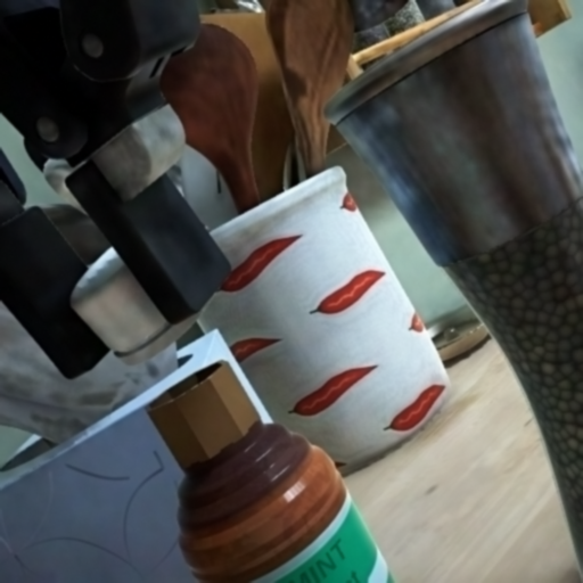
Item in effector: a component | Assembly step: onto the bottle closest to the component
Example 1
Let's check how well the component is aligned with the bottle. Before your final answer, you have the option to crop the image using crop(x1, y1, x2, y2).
crop(90, 200, 340, 450)
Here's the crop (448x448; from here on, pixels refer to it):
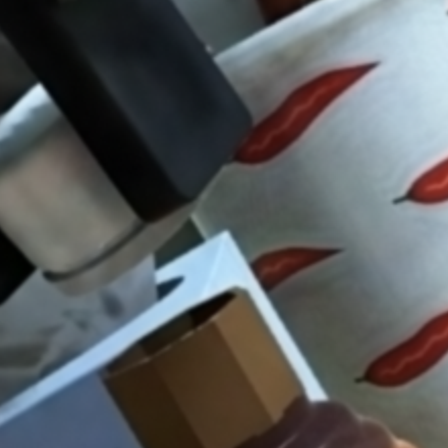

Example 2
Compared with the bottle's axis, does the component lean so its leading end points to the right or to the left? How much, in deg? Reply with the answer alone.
Right, 13°

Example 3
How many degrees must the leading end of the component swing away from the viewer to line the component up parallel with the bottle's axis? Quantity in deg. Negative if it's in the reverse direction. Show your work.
If it were straight, the component would be seen about 87° from end-on
It's seen about 72° from end-on
Its top leans 87 - 72 = 15° toward the viewer, so its leading end points away from the viewer
Answer: -15

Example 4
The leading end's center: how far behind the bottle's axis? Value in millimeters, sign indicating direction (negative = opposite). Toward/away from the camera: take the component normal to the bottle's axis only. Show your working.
Leading end at [144, 211], bottle at [170, 331]
Gap along the axis ≈ 16.8 mm
Pushed straight on, it lands at [208, 320]
Its miss has a component of 10.1 px toward the viewer
Scale that way ≈ 1.08 px/mm
Offset = 10.1 / 1.08 = 9.4 mm
Answer: -9.4
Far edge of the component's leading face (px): [121, 188]
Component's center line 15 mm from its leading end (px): [65, 130]
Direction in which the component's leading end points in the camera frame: [0.61, 0.70, 0.39]
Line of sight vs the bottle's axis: 82°
